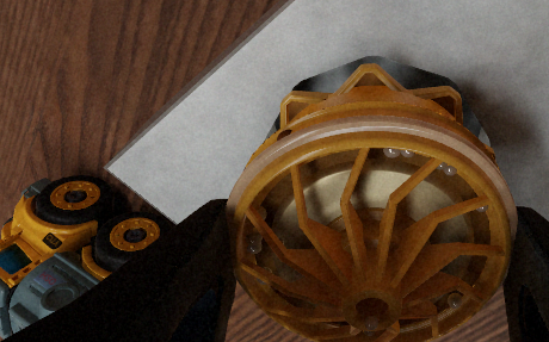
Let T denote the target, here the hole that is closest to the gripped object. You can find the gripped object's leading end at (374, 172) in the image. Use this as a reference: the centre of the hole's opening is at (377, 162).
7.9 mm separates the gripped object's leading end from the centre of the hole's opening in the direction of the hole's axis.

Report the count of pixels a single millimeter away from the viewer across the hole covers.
3.8
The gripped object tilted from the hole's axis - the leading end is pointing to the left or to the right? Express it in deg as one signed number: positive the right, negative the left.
-1
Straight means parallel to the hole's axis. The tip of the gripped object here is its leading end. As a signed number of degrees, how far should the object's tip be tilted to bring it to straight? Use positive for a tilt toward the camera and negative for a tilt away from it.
-3°
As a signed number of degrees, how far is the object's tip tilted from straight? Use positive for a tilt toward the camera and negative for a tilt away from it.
+3°
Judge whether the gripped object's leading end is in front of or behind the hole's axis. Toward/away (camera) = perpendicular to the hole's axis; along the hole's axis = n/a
in front
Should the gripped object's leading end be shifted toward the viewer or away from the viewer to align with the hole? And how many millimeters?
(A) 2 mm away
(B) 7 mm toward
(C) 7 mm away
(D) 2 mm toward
A
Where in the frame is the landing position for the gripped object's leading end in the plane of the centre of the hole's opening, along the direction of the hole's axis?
(375, 153)
